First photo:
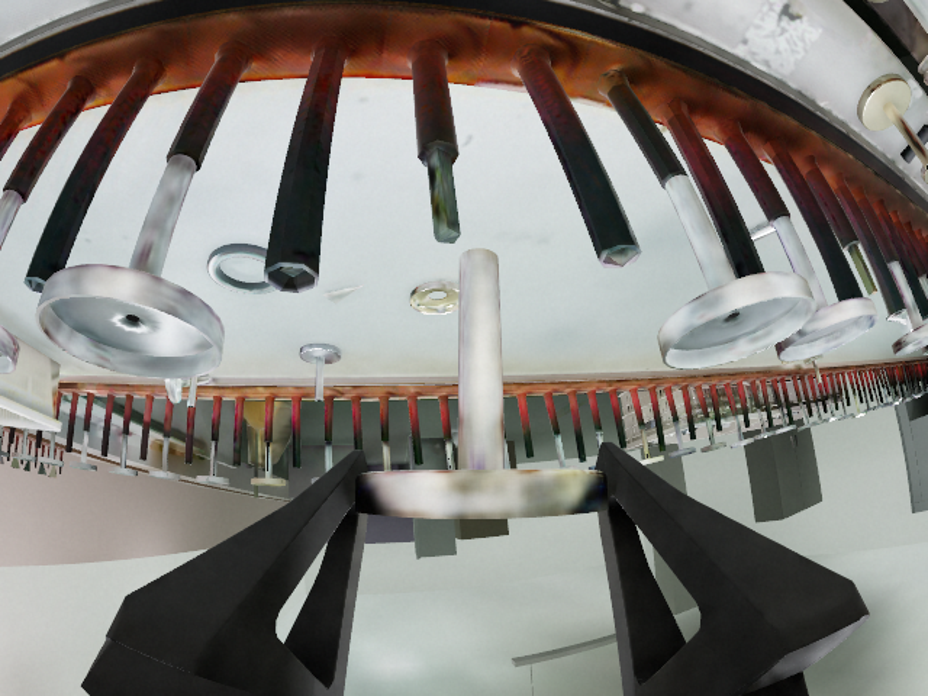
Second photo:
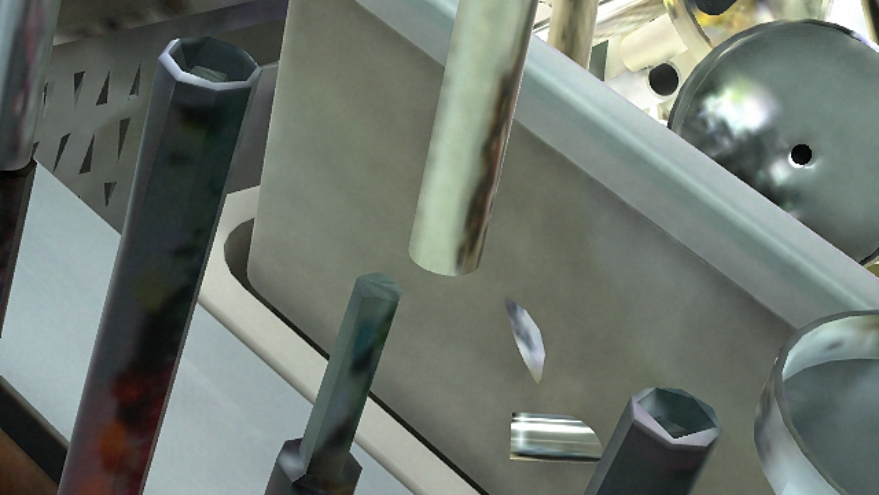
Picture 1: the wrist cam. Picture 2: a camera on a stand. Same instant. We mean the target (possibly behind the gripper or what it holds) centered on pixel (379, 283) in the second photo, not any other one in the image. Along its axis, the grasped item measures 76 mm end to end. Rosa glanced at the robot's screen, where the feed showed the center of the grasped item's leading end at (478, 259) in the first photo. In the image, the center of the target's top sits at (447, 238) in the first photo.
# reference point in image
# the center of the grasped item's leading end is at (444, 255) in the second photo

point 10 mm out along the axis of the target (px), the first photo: (449, 262)
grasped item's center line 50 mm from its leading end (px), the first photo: (480, 417)
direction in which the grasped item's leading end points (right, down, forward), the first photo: [0.00, -0.93, 0.35]
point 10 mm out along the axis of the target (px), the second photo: (393, 236)
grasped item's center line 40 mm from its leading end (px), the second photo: (489, 44)
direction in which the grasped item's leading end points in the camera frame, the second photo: [-0.18, 0.84, 0.51]
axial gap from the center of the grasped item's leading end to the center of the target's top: 10.7 mm
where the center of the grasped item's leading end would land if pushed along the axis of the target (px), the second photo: (428, 306)
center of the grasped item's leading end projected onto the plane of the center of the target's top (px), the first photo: (475, 232)

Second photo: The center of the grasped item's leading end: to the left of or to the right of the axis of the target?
right

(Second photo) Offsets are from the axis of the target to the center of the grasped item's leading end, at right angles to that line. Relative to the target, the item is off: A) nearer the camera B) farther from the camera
A

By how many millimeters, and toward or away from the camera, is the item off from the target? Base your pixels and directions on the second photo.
2.2 mm toward the camera.

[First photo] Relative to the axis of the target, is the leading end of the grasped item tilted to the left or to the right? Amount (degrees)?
right, 5 degrees

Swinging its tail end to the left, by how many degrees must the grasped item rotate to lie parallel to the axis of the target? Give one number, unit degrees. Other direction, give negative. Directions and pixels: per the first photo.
-5
